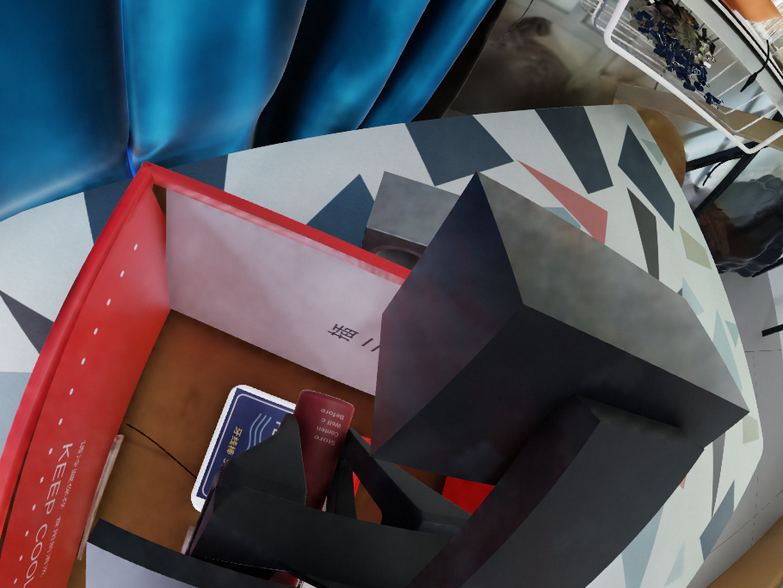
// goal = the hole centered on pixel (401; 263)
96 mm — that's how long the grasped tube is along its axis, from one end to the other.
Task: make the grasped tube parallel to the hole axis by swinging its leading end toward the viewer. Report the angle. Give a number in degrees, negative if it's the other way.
-1
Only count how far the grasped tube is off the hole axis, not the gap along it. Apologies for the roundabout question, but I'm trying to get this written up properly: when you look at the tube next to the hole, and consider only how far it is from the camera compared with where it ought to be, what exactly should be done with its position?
Move it farther from the camera
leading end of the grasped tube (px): [328, 397]
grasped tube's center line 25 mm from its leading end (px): [309, 456]
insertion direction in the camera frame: [0.30, -0.86, 0.42]
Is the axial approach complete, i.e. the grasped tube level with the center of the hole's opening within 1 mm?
no
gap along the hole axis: 0.076 m
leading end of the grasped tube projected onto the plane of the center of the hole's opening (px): [379, 237]
